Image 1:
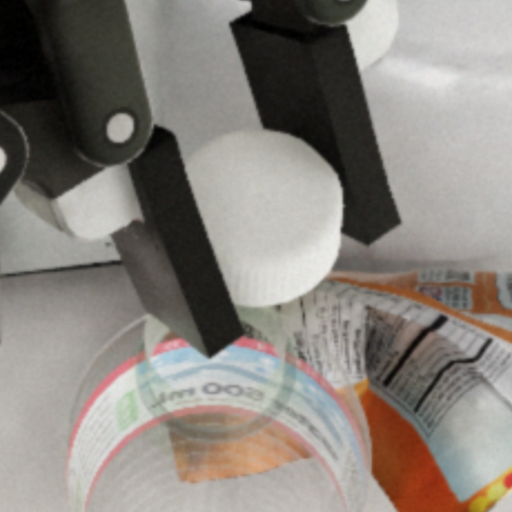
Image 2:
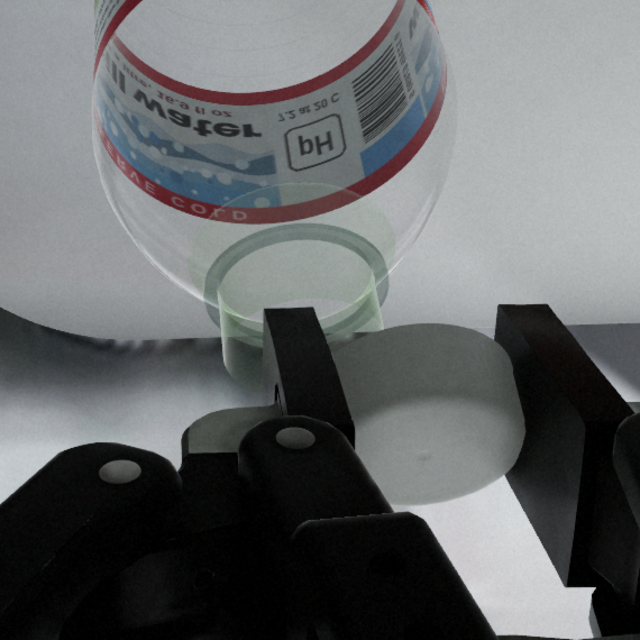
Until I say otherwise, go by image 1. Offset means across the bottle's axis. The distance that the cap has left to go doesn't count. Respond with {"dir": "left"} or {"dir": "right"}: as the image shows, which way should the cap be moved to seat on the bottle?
{"dir": "left"}
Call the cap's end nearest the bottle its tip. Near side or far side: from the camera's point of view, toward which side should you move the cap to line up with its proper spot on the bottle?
Near side
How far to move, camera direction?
13.0 mm toward the camera.
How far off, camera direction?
13.0 mm too far from the camera.
